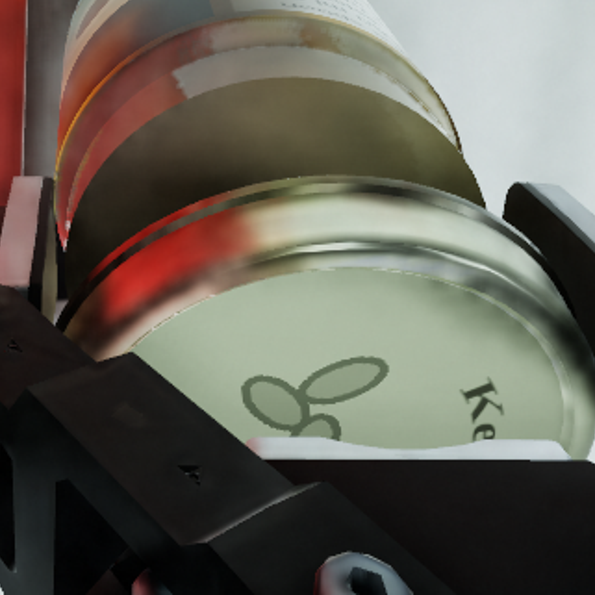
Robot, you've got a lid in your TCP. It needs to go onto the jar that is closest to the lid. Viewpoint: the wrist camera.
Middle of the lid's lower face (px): [304, 386]
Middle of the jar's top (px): [275, 269]
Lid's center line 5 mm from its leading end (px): [311, 415]
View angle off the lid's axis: 49°
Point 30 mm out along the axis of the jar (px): [314, 405]
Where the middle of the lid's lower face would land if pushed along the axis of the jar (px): [280, 302]
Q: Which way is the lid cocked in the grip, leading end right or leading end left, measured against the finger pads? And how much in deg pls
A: 0°
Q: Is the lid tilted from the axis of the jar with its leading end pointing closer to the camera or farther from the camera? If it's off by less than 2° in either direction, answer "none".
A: Closer
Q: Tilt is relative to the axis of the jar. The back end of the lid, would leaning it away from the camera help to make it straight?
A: No
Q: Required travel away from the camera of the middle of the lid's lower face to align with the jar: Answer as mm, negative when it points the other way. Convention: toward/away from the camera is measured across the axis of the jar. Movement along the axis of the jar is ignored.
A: -6.3
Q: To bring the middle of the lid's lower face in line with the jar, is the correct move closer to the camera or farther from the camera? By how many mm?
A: 6.3 mm closer
